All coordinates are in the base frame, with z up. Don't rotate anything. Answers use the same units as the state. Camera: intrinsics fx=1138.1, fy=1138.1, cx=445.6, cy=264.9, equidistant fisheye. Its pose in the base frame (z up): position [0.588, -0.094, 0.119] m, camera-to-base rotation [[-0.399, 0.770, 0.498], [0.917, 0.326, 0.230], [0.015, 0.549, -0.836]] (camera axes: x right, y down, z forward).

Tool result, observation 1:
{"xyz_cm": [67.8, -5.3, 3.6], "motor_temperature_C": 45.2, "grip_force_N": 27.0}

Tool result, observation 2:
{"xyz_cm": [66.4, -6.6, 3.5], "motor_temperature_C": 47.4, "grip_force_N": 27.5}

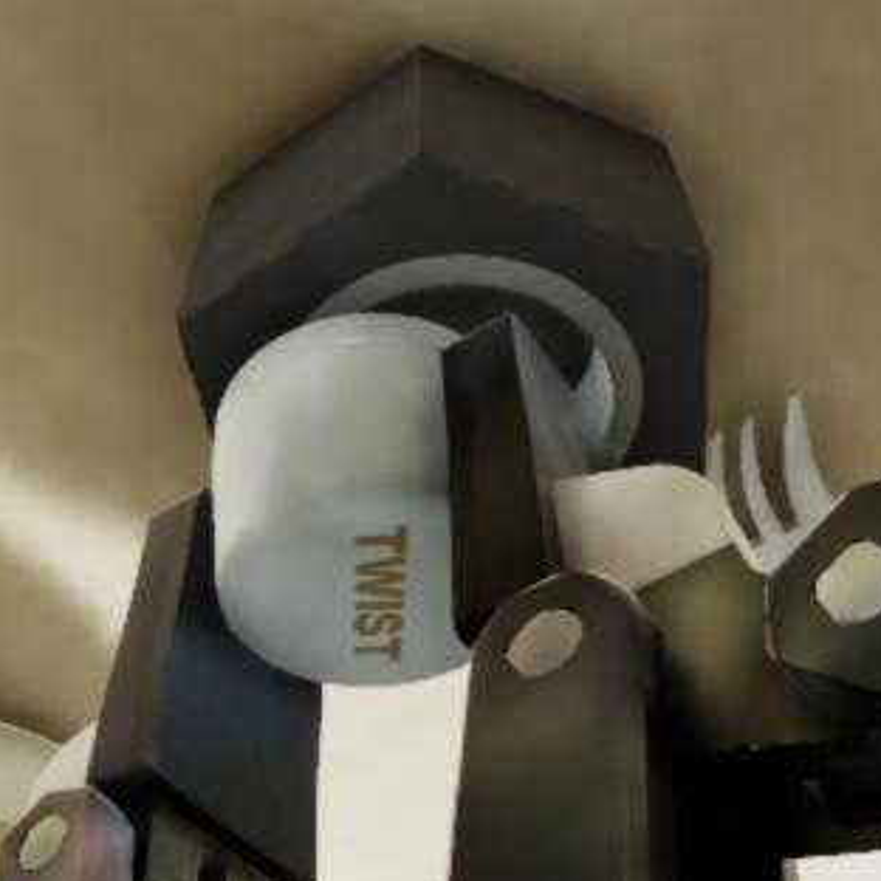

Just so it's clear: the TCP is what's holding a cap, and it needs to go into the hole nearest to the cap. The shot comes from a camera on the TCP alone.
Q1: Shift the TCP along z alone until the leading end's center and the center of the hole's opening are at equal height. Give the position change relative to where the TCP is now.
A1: [0.0, 0.0, -0.2]
